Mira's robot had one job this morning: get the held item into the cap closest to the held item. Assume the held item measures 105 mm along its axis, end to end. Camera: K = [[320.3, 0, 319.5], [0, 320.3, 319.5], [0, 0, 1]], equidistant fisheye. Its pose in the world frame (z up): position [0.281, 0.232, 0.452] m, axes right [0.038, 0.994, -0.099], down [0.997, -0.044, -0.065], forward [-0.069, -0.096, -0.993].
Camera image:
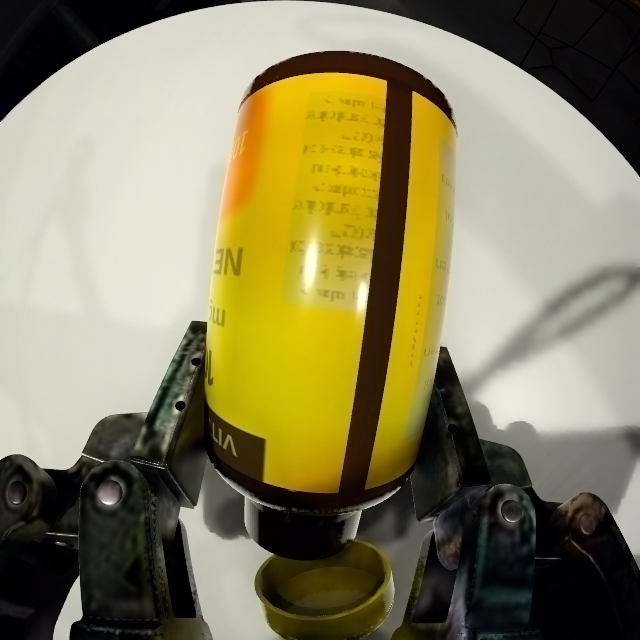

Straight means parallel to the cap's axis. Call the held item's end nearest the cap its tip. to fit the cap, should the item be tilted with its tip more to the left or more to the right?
right

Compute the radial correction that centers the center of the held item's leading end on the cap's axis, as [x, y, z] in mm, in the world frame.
[-0.3, 3.0, 0.8]
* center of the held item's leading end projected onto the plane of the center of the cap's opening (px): (312, 571)
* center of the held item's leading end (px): (301, 520)

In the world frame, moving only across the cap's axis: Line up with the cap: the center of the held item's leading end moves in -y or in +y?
+y
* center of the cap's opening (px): (321, 573)

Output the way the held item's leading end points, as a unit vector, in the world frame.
[0.97, -0.17, -0.15]
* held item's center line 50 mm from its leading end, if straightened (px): (270, 339)

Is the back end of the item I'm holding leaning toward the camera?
Yes.

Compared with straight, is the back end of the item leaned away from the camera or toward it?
Toward the camera
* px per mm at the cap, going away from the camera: 2.0

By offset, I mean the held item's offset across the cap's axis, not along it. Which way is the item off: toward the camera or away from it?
Away from the camera, 1.5 mm.

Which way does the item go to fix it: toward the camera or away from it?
Toward the camera, 1.5 mm.

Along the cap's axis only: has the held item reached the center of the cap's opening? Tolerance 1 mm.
no
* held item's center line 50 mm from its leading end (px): (322, 342)
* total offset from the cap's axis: 3.1 mm
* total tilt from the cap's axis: 18.1°
